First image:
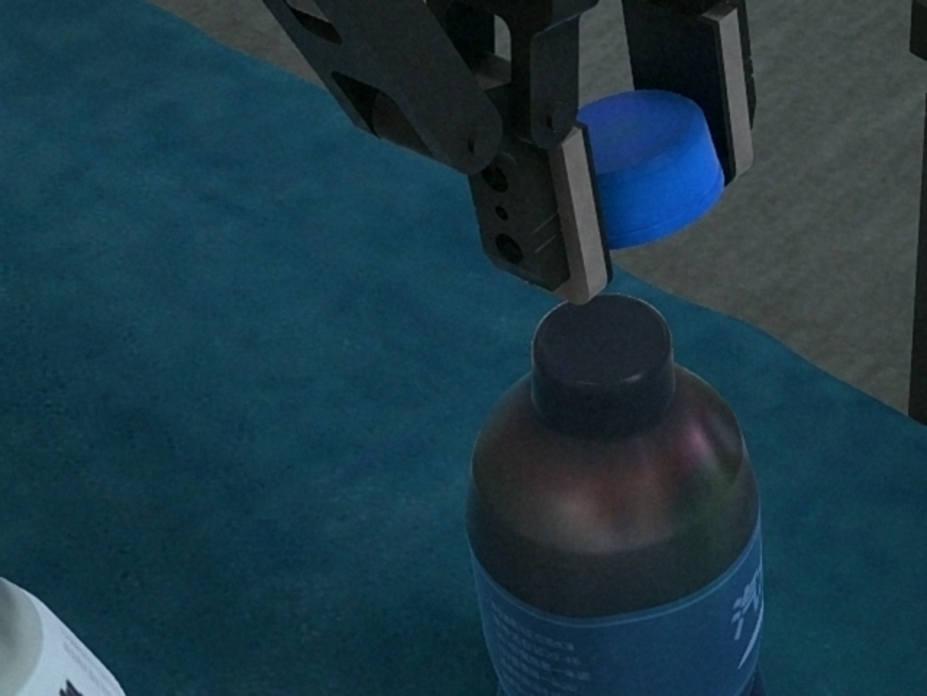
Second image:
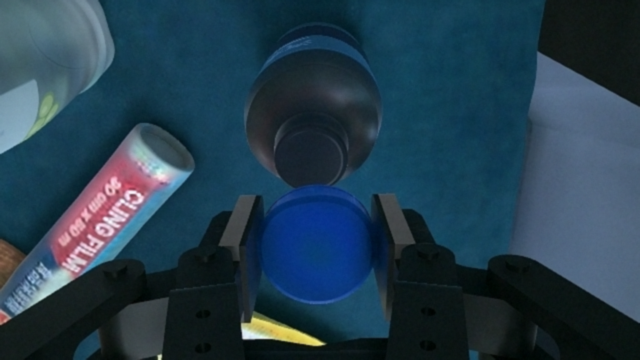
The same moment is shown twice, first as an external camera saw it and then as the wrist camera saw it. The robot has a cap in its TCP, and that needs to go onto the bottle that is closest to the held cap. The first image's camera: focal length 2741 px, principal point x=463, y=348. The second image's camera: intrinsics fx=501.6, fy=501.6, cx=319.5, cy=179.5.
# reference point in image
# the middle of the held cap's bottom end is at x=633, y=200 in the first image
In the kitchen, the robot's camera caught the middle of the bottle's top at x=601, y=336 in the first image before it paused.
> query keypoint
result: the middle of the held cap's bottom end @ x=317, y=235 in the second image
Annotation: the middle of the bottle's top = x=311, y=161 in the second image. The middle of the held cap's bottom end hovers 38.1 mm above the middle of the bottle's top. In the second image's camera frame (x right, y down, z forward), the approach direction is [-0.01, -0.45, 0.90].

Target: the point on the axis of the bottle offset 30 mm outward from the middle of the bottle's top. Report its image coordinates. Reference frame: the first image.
x=595, y=221
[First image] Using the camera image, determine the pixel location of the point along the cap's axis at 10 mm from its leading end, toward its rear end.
x=619, y=154
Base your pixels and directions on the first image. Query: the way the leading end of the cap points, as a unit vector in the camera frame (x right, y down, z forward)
[0.28, 0.82, 0.50]
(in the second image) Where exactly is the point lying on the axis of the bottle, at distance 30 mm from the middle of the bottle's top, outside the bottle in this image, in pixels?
x=310, y=200
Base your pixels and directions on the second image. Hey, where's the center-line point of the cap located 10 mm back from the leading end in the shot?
x=317, y=245
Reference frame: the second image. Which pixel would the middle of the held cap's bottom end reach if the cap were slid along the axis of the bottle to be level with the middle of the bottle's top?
x=316, y=180
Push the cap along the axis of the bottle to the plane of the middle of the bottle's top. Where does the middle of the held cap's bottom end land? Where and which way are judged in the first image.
x=639, y=348
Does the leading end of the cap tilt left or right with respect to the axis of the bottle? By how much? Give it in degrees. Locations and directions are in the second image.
Left, 0.3°
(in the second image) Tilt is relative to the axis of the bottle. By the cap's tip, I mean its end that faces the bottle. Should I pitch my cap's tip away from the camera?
No.
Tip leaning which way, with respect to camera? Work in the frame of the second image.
Away from the camera.
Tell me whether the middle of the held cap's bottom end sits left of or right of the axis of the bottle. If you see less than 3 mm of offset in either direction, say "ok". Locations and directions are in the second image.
ok
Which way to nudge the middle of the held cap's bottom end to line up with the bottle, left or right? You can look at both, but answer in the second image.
Left
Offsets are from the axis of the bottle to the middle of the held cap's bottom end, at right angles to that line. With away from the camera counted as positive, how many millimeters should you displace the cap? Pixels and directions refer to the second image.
-7.8 mm
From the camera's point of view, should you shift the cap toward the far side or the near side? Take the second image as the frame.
The near side
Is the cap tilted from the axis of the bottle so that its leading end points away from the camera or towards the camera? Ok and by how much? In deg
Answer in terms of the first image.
Towards, 12.3°
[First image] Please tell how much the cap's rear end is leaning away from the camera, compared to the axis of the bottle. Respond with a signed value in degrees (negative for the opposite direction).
12.3
